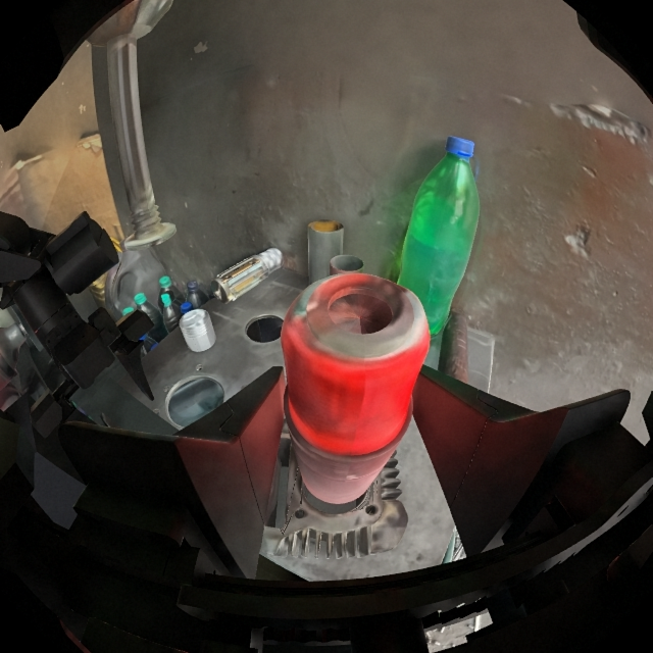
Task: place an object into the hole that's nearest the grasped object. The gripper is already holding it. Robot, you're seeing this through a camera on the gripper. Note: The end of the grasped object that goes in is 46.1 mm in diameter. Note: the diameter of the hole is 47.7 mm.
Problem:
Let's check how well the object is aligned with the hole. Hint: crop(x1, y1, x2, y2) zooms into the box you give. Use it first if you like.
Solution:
crop(180, 210, 530, 560)
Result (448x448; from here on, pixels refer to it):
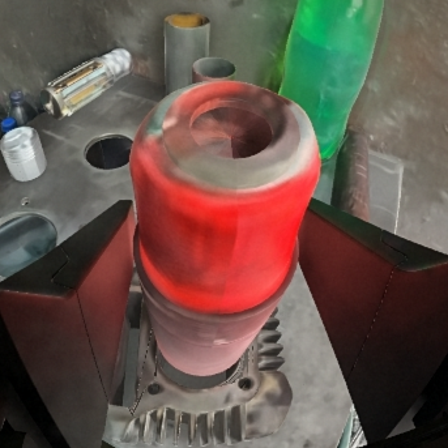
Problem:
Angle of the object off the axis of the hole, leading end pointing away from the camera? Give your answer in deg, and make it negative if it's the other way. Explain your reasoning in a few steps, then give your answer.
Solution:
Leading end at (202, 332)
50 mm back along its center line: (207, 298)
If it were straight, that would be at (209, 290)
The difference has a component of 8.4 px towards the camera
At about 2.29 px/mm, that's 8.4 / 2.29 = 3.7 mm
Its tail end leans asin(3.7 / 50) = 4° that way, so its leading end points away from the camera
Final answer: 4
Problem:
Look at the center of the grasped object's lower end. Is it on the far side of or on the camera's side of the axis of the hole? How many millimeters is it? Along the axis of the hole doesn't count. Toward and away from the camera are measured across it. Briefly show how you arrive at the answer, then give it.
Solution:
Leading end at (202, 332), hole at (199, 349)
Gap along the axis ≈ 31.9 mm
Pushed straight in, it lands at (199, 349)
Its miss has a component of 0.3 px away from the camera
Scale that way ≈ 1.59 px/mm
Offset = 0.3 / 1.59 = 0.2 mm
Final answer: Far side, 0.2 mm
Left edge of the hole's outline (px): (158, 342)
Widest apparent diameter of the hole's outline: 83 px
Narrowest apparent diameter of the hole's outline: 75 px
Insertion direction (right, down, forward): [-0.02, 0.74, 0.67]
